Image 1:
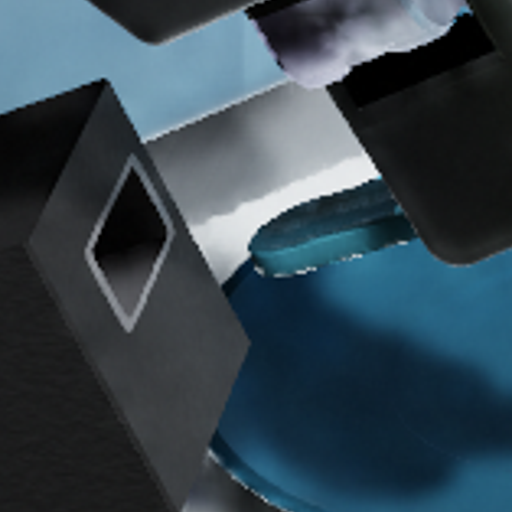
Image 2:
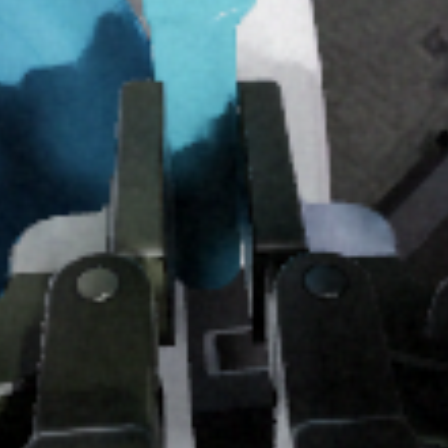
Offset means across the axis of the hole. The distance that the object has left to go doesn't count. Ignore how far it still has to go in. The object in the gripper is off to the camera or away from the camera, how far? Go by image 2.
Away from the camera, 9.3 mm.
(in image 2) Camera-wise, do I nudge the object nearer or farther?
nearer
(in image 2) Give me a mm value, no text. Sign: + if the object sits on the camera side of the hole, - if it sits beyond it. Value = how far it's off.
-9.3
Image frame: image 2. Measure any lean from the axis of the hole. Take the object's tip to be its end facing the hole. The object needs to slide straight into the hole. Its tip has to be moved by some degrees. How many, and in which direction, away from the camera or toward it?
2 degrees, away from the camera.
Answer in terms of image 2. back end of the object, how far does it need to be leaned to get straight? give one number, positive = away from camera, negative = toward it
-2°
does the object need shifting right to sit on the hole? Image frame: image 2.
yes
